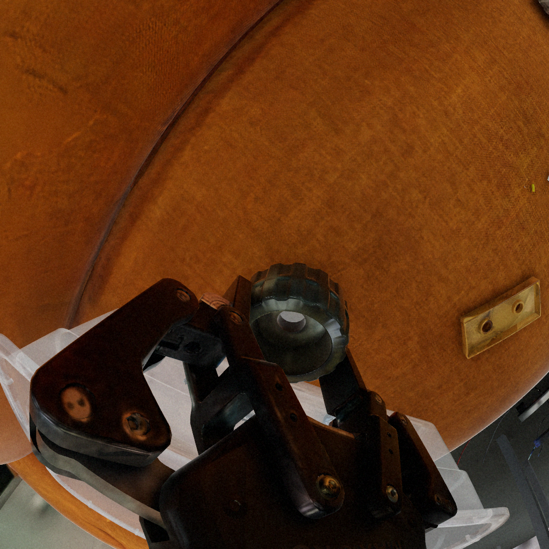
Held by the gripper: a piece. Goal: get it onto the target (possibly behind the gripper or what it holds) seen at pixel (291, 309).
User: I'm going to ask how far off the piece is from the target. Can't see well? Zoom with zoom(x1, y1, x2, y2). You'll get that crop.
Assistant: zoom(180, 210, 360, 390)
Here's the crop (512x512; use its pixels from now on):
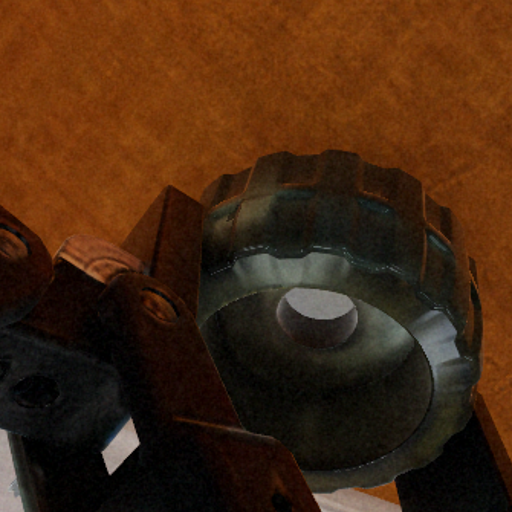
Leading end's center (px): [321, 286]
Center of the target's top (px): [318, 284]
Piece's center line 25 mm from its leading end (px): [308, 371]
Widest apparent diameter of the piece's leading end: 306 px
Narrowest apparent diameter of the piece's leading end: 249 px
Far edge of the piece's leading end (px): [304, 396]
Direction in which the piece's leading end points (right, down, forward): [0.14, -0.47, 0.87]
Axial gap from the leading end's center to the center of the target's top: 5.9 mm
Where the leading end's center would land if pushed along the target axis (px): [323, 272]
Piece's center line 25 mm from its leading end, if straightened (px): [311, 355]
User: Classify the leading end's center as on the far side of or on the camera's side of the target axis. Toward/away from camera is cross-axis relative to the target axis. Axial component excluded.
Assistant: Camera's side
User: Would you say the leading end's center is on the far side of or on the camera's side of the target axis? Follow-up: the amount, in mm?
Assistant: Camera's side, 2.8 mm
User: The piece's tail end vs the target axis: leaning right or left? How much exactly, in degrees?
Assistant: 0 degrees
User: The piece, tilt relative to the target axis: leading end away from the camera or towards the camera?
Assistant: Towards
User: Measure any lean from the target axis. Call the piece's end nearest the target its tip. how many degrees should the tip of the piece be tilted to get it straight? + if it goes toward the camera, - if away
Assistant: -8°
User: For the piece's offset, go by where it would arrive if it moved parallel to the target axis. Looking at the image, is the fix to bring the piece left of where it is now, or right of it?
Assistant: The fix is to bring it left.
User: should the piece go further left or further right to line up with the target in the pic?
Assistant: further left
